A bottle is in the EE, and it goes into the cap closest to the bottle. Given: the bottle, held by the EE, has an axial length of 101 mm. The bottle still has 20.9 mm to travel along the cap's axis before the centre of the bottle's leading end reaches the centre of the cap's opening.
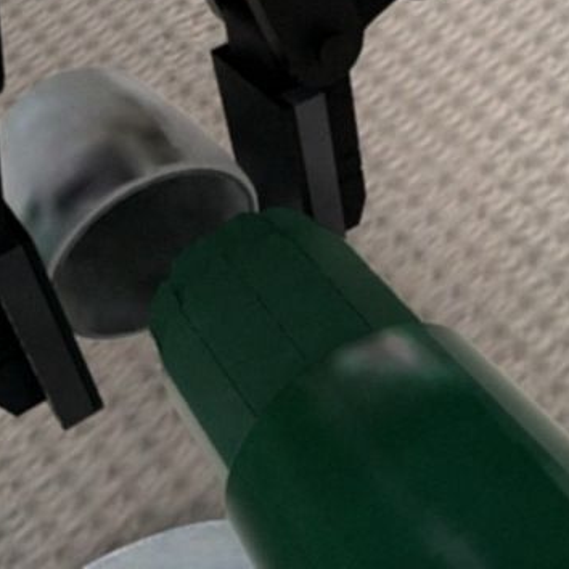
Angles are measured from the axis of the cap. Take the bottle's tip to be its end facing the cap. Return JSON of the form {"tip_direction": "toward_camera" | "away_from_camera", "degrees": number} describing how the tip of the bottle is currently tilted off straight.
{"tip_direction": "away_from_camera", "degrees": 11}
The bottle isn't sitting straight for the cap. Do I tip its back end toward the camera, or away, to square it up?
Away
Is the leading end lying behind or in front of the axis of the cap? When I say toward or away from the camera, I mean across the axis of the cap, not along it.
in front
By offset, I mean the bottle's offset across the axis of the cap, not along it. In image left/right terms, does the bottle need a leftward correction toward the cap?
Yes
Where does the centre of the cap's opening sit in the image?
(156, 257)
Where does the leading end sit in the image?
(243, 293)
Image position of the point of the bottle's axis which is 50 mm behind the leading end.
(447, 557)
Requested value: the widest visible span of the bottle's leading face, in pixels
210 px
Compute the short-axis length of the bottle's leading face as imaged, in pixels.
141 px
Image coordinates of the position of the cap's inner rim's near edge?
(115, 203)
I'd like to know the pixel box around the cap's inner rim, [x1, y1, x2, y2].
[56, 173, 248, 334]
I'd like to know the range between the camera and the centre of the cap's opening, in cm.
17.7 cm
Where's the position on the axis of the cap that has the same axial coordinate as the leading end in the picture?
(222, 350)
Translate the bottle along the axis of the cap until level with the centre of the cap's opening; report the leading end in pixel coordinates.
(173, 200)
